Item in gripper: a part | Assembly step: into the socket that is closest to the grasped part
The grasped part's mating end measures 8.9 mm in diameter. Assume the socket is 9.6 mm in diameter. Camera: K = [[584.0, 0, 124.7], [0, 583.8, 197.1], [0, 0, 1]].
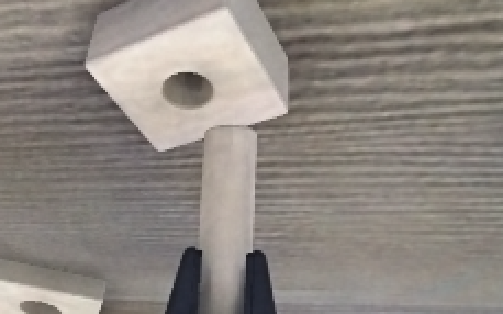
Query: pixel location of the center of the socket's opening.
(187, 92)
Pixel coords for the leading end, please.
(230, 131)
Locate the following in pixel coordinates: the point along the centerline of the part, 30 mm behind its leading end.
(223, 308)
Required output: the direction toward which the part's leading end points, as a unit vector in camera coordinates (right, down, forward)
[0.06, -0.99, 0.15]
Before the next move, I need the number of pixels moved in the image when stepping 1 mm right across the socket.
5.2
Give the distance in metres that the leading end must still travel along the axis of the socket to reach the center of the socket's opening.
0.0137 m
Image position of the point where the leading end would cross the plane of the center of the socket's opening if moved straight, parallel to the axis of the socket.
(234, 74)
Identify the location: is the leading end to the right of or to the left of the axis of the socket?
Right
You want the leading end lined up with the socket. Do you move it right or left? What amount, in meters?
Left, 0.0084 m
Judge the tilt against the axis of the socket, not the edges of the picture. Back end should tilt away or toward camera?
toward
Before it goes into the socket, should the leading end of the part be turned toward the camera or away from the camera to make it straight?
away
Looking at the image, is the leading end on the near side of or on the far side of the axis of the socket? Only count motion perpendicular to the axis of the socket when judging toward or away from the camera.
Near side
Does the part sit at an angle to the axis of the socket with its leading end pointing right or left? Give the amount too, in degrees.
Left, 3 deg
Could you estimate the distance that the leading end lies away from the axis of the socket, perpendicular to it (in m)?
0.0100 m
